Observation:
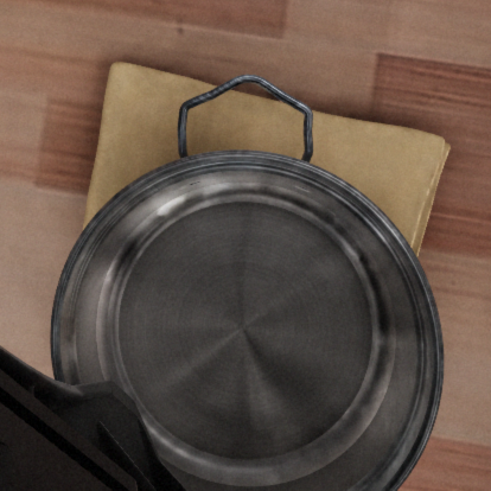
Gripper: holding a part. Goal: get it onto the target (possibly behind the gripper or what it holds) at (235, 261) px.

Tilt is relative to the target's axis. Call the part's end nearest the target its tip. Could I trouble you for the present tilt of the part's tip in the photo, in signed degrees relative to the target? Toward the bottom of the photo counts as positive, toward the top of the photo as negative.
+6°
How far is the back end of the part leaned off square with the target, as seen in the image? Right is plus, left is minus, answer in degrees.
-3°
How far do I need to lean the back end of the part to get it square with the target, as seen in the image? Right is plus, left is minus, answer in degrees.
3°
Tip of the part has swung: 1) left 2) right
2
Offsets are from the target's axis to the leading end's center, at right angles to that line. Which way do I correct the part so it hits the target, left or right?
left
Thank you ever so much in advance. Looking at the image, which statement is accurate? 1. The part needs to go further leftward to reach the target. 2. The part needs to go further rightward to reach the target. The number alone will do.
1
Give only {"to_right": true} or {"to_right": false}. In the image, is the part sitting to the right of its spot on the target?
{"to_right": true}
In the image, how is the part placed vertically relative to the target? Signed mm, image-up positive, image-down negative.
-18.7 mm
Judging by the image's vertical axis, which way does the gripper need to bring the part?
Up
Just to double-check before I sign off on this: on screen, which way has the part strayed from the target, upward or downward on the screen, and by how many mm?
Downward, 18.7 mm
